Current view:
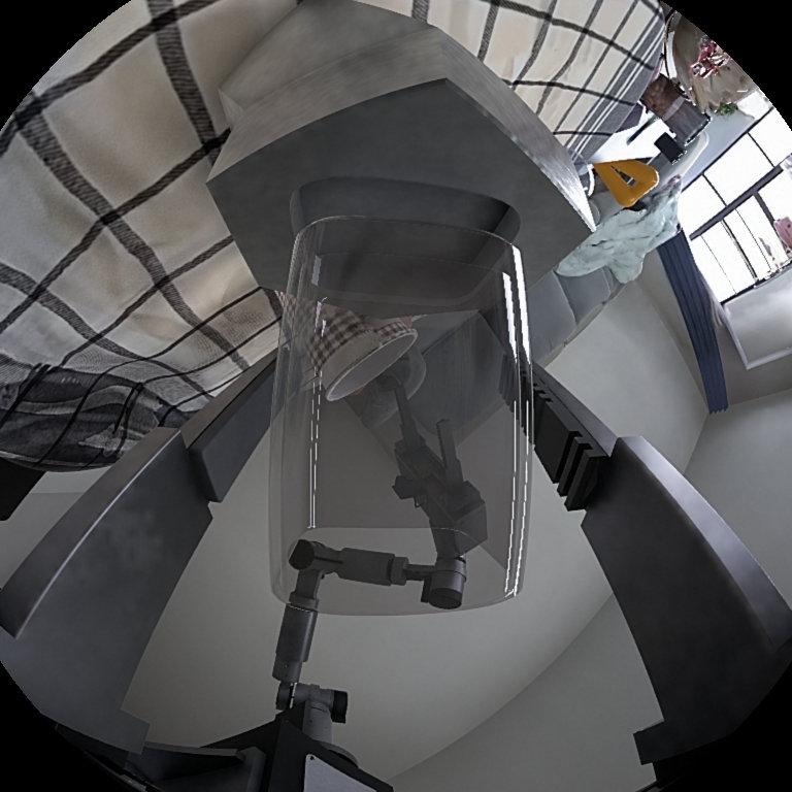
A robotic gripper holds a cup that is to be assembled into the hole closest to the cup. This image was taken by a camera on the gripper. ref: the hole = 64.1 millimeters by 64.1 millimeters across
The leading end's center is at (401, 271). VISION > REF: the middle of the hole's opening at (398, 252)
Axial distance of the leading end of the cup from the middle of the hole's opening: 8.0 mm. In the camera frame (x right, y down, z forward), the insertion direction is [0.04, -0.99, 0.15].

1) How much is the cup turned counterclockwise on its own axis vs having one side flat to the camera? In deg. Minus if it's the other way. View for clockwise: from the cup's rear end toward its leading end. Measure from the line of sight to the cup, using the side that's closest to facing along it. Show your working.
Across its leading end, its midline runs from (307, 266) to (490, 281)
Square to the camera, that would run from (309, 271) to (493, 277)
So it's rolled about 7° clockwise
Answer: -7
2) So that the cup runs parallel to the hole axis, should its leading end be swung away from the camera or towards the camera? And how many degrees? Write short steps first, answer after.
If it were straight, the cup would be seen about 60° from end-on
It's seen about 63° from end-on
Its rear end leans 63 - 60 = 3° away from the camera, so its leading end points towards the camera
Answer: Away, 3°
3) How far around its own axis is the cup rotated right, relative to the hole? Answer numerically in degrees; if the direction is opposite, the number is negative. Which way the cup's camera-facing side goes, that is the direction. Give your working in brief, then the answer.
Across its leading end, its midline runs from (307, 266) to (490, 281)
Matched to the hole, that would run from (307, 266) to (490, 282)
So it's rolled about 1° left
Answer: -1
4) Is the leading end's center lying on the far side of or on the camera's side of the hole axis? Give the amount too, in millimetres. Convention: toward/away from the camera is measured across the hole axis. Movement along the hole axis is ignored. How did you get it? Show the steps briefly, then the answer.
Leading end at (401, 271), hole at (398, 252)
Gap along the axis ≈ 8.0 mm
Pushed straight in, it lands at (402, 249)
Its miss has a component of 2.7 px towards the camera
Scale that way ≈ 1.73 px/mm
Offset = 2.7 / 1.73 = 1.6 mm
Answer: Camera's side, 1.6 mm
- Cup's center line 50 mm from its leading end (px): (396, 441)
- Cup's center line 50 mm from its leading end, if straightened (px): (395, 441)
